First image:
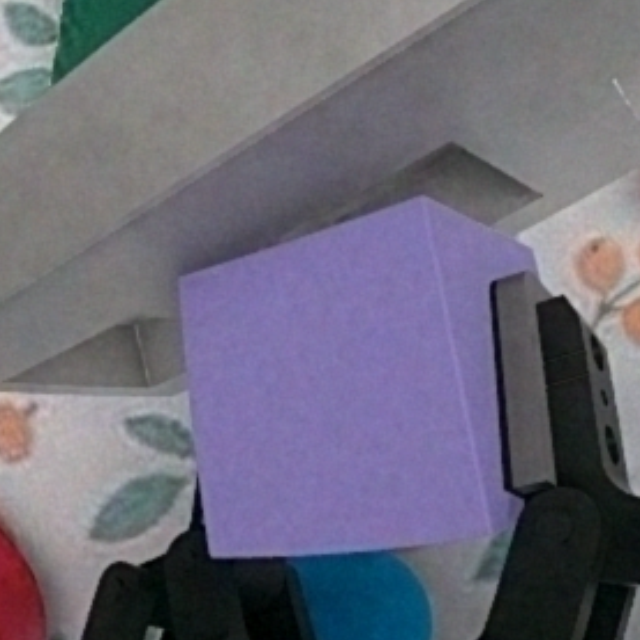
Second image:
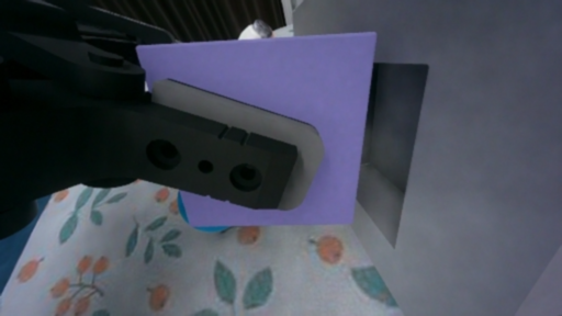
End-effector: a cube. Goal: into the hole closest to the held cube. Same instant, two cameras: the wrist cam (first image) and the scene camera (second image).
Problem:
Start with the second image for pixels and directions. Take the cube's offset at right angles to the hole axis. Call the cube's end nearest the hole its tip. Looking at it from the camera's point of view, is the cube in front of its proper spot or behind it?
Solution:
behind

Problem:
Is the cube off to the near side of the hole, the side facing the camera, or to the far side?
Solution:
far

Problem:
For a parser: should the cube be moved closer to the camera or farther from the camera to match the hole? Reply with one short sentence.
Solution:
It should be moved closer to the camera.

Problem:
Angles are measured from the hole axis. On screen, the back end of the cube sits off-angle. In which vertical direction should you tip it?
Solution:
Down

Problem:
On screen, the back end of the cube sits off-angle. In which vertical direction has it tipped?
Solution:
Up

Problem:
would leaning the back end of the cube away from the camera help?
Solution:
no

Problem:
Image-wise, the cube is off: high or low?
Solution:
High

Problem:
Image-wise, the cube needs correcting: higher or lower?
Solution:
Lower
